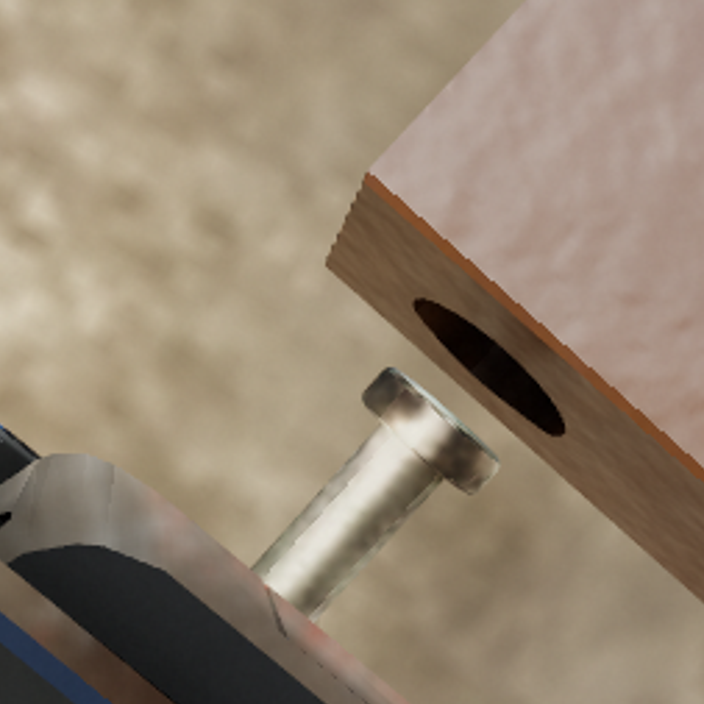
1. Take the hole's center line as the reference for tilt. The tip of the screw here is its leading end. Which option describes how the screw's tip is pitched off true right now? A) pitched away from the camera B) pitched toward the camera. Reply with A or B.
B
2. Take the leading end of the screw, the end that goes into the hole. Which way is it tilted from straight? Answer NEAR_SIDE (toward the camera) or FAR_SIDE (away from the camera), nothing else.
NEAR_SIDE
